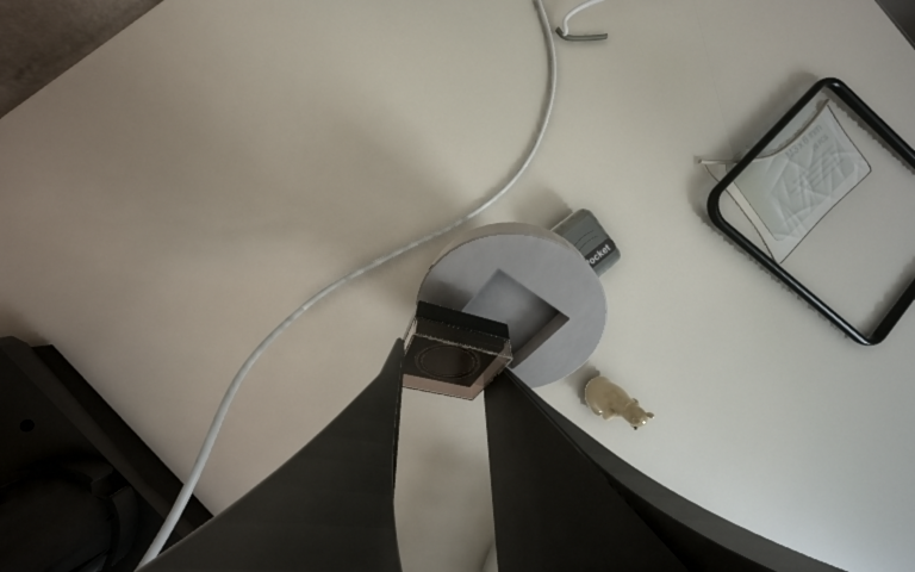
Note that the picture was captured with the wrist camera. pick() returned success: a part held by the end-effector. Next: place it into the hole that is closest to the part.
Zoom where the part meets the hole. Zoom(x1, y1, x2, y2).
zoom(240, 182, 630, 572)
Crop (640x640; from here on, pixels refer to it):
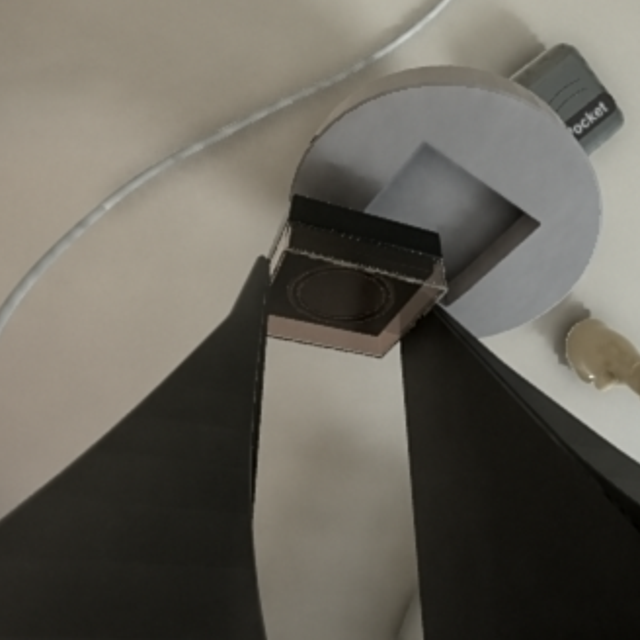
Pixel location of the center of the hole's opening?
[436, 232]
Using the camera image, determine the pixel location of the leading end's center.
[343, 256]
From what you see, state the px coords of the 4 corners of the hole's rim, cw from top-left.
[423, 140], [543, 224], [447, 308], [339, 239]
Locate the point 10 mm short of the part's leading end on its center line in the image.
[341, 286]
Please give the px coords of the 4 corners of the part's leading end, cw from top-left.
[293, 191], [440, 231], [380, 305], [257, 278]
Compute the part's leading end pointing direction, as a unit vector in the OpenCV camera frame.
[0.02, -0.68, 0.74]
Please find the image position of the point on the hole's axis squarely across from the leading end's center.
[437, 255]
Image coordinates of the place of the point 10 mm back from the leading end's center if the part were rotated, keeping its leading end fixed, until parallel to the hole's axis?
[336, 279]
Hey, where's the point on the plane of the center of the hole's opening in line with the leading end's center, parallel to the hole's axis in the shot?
[349, 234]
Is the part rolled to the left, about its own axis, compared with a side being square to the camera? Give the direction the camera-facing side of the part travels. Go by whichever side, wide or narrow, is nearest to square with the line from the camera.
No
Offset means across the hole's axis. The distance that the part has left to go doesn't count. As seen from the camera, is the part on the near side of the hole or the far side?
far
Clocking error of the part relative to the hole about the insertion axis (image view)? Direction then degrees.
CCW 12 deg
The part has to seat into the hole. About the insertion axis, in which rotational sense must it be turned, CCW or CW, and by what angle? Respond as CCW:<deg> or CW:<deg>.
CW:12
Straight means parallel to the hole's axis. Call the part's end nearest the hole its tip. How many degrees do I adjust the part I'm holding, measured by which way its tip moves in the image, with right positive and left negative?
8°
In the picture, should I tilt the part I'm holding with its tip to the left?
No
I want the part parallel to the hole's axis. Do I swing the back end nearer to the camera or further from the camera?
Nearer
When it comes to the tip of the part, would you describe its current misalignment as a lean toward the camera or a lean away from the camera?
Toward
